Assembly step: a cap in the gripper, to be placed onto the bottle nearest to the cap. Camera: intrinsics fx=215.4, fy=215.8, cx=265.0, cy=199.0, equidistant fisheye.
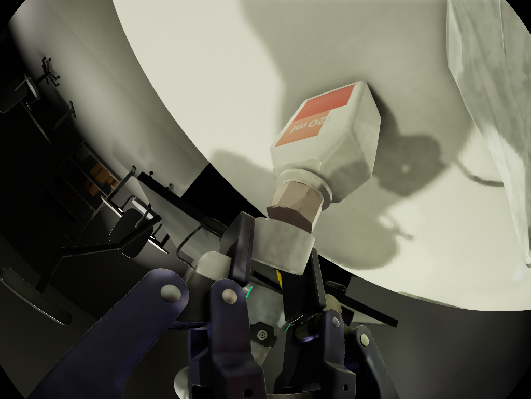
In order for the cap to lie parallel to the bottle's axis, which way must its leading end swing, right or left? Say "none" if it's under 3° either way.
right

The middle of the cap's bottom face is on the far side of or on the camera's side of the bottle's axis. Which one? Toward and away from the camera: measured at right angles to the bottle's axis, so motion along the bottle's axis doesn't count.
far side

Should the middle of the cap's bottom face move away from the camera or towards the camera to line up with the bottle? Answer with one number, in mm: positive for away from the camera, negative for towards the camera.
-2.9

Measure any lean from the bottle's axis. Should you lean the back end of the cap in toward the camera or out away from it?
toward

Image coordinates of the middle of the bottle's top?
[289, 221]

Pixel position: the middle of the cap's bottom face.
[284, 230]

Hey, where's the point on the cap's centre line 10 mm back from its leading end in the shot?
[277, 249]

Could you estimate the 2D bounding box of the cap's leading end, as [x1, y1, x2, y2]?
[255, 217, 314, 241]

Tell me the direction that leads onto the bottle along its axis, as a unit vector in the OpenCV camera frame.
[0.45, -0.75, 0.48]

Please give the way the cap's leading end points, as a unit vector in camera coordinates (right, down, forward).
[0.35, -0.89, 0.31]

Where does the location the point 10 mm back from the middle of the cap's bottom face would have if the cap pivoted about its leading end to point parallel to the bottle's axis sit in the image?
[275, 247]

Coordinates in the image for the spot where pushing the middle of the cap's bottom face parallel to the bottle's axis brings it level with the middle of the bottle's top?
[287, 223]
